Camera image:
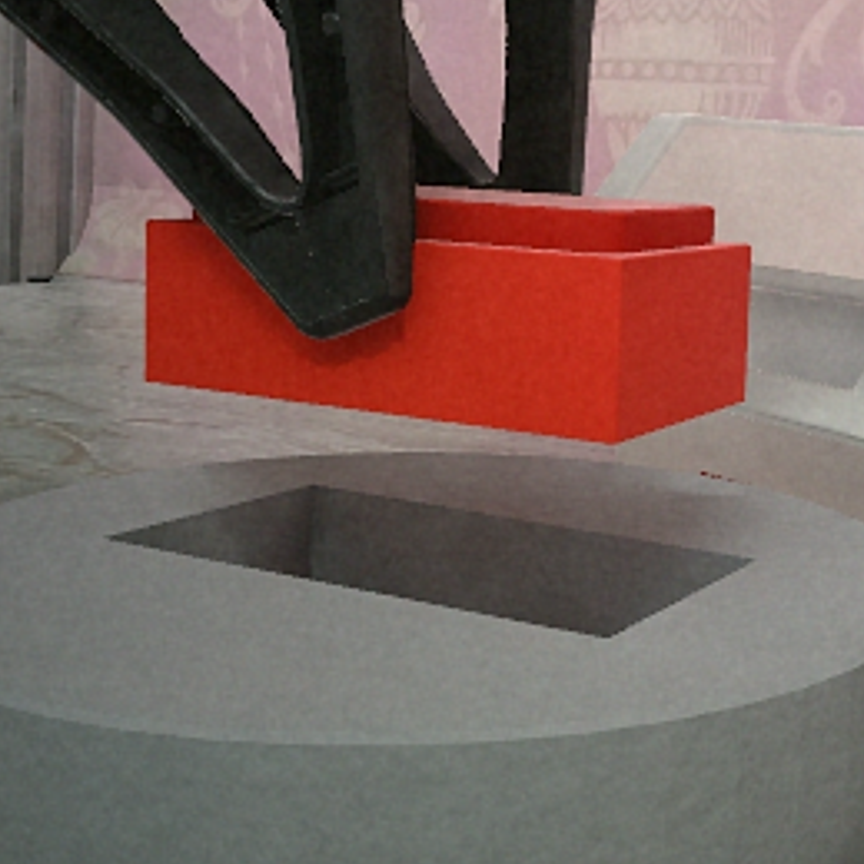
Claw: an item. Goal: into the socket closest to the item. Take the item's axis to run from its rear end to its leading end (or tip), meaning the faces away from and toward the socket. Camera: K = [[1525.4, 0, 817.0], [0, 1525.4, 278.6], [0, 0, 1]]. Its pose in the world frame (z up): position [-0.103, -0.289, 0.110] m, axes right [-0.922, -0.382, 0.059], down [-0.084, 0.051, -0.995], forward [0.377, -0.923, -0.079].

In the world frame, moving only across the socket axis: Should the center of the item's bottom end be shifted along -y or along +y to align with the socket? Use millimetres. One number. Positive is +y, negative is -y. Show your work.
Move right ≈ -0.7 mm, along [-0.81, -0.58, 0.00]
Move farther from the camera ≈ -1.3 mm, along [0.58, -0.81, 0.00]
y: -0.7 × -0.58 + -1.3 × -0.81 = 1.5 mm
=> 1.5
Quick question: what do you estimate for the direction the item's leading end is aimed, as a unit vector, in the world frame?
[-0.01, -0.02, -1.00]
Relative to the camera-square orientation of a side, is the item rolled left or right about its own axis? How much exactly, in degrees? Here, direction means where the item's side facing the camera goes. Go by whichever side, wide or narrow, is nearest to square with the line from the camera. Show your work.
Across its leading end, its midline runs from (240, 365) to (686, 421)
Square to the camera, that would run from (163, 390) to (712, 393)
So it's rolled about 36° left
=> 36° left
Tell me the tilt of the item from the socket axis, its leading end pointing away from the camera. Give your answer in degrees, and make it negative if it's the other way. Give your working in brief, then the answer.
If it were straight, the item would be seen about 81° from end-on
It's seen about 80° from end-on
Its rear end leans 81 - 80 = 1° closer to the camera, so its leading end points farther from the camera
=> 1
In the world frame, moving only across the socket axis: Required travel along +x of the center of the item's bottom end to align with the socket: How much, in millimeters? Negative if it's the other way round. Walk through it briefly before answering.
Move right ≈ -0.7 mm, along [-0.81, -0.58, 0.00]
Move farther from the camera ≈ -1.3 mm, along [0.58, -0.81, 0.00]
x: -0.7 × -0.81 + -1.3 × 0.58 = -0.2 mm
=> -0.2
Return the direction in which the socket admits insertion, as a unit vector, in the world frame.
[0.00, 0.00, -1.00]
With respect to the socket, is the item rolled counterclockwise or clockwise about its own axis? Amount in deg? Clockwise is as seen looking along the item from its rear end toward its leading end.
0°
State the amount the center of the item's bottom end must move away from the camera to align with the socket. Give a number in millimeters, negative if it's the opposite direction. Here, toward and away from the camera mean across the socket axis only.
-1.3
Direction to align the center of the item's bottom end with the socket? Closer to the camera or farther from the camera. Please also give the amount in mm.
1.3 mm closer
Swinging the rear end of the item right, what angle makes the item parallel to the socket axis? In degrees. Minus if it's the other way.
1
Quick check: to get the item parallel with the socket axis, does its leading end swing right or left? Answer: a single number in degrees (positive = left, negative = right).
1
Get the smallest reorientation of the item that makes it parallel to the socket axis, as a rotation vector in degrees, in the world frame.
[1, 0, 0]
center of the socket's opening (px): (436, 549)
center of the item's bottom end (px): (448, 391)
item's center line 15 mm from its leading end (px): (451, 267)
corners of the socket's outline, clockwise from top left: (100, 538), (312, 484), (758, 559), (607, 639)
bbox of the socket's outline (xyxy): [100, 484, 758, 639]
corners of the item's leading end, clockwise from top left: (142, 381), (325, 351), (746, 401), (614, 445)
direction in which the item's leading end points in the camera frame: [-0.05, 0.99, 0.09]
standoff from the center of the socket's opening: 19.0 mm
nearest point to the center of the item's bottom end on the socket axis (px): (442, 393)
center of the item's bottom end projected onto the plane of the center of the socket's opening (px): (442, 546)
